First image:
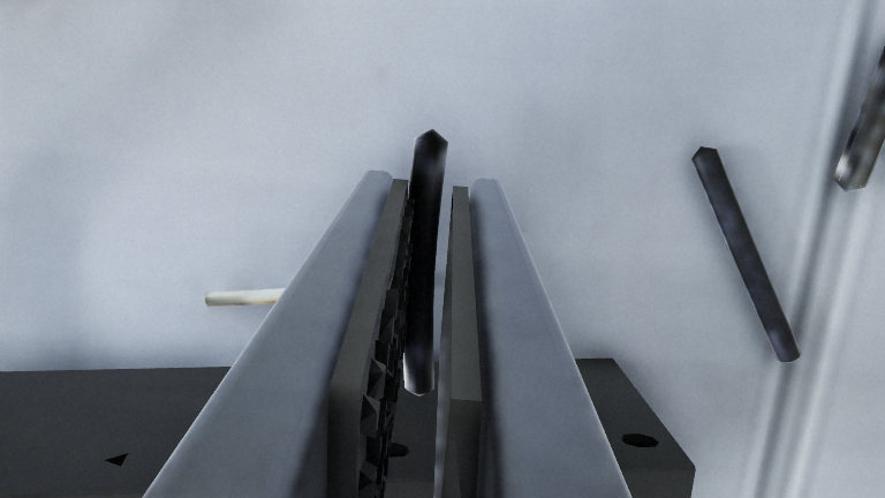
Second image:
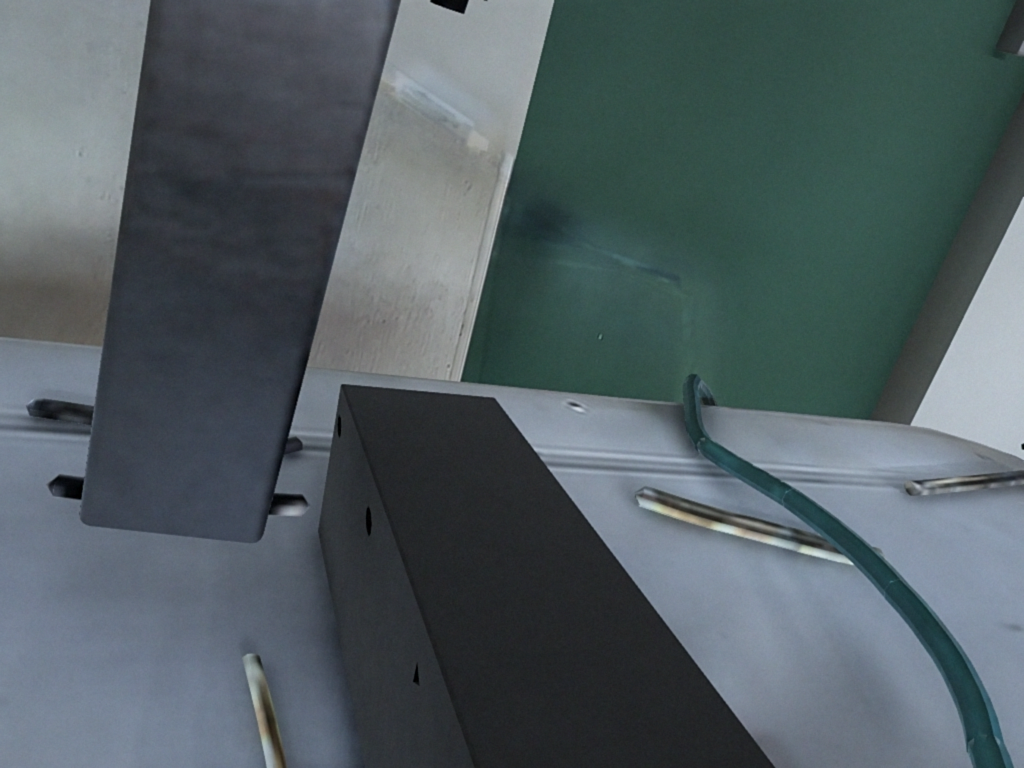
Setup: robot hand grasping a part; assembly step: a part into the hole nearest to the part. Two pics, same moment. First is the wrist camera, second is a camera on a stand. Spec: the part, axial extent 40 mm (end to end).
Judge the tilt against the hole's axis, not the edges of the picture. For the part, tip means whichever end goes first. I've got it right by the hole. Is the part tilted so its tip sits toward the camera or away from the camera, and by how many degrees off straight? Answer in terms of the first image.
Tip away from the camera, 2°

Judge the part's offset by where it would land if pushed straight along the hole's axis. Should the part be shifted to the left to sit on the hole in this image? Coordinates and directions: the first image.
Yes

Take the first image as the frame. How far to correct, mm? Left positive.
4 mm
